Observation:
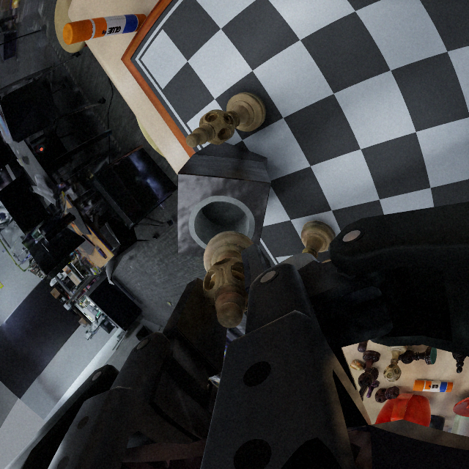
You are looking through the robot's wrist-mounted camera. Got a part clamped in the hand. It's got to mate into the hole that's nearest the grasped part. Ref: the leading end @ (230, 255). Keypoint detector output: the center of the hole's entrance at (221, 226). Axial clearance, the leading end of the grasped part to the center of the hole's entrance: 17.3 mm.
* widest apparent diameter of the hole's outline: 55 px
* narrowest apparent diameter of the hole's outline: 48 px
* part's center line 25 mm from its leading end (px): (230, 271)
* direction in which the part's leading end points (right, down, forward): [-0.01, -0.20, 0.98]
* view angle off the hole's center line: 29.4°
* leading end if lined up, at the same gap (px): (219, 242)

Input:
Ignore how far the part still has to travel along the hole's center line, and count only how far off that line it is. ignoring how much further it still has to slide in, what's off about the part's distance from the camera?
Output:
it's too far

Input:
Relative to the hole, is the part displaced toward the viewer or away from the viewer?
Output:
Away from the viewer

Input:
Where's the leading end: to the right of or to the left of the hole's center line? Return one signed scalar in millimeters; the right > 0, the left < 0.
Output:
7

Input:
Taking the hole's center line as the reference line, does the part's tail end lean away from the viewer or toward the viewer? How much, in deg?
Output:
19.7° toward

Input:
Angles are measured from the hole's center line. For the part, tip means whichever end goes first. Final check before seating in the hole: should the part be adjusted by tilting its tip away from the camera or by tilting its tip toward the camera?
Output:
It should be adjusted by tilting its tip 19.7° toward the camera.
